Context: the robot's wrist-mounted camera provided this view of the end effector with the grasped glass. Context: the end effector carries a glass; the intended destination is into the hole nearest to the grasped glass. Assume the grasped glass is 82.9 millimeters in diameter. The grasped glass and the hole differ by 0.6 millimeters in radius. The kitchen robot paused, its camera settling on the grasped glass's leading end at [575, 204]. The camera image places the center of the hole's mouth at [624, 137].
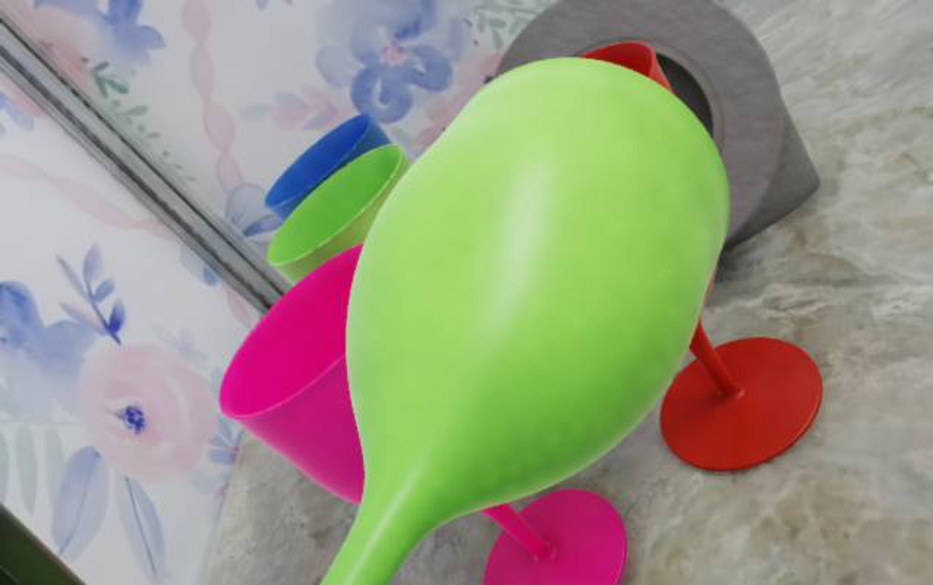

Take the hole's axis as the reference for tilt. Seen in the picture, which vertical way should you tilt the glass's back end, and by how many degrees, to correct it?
Up, 14°
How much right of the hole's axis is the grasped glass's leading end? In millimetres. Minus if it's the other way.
2
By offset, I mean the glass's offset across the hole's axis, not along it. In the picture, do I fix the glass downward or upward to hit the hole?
Fix it downward in the picture.
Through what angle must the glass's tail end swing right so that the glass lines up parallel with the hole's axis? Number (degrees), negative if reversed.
6
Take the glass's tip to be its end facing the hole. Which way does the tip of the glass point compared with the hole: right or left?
Right
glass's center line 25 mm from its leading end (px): [550, 248]
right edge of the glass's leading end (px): [729, 222]
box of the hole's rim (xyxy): [540, 48, 713, 220]
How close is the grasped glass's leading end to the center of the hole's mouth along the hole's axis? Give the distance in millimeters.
Can't tell exactly from nearly end-on: probably 162 to 201 mm. A look from the side would settle it.
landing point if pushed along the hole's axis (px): [628, 127]
